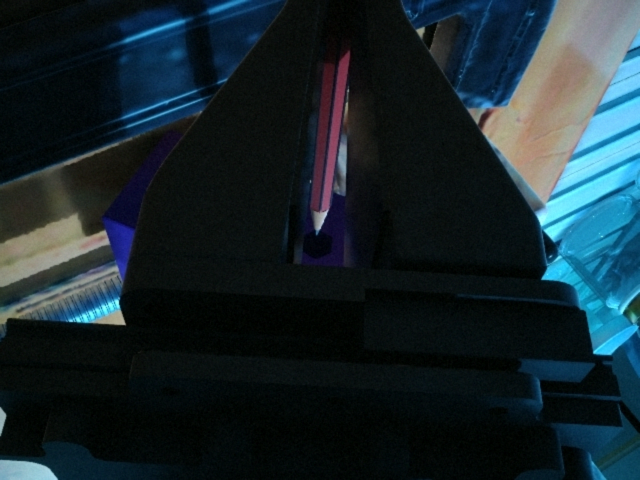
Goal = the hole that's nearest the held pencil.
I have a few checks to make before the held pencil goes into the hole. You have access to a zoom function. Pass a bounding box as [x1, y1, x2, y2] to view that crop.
[250, 140, 390, 280]
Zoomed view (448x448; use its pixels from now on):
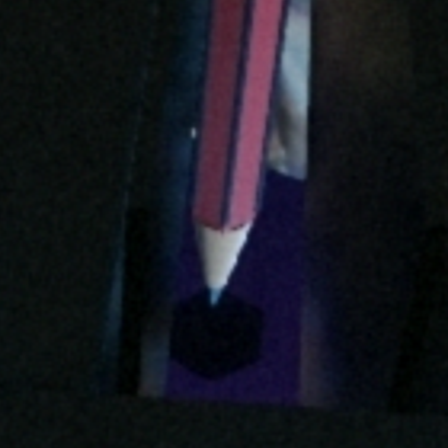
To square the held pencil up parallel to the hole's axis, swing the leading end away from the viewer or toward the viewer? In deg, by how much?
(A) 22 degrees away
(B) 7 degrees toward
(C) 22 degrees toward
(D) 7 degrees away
B
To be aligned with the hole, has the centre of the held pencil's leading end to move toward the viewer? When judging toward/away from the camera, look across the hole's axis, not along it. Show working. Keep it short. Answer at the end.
Leading end at [212, 302], hole at [214, 333]
Gap along the axis ≈ 6.6 mm
Pushed straight in, it lands at [209, 339]
Its miss has a component of 6.5 px toward the viewer
Scale that way ≈ 8.18 px/mm
Offset = 6.5 / 8.18 = 0.8 mm
Answer: No
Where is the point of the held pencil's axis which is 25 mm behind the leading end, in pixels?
[227, 174]
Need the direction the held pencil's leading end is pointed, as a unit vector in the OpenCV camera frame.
[-0.06, 0.45, 0.89]
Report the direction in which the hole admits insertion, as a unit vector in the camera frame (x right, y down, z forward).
[-0.05, 0.56, 0.83]
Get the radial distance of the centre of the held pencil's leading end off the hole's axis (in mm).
0.9
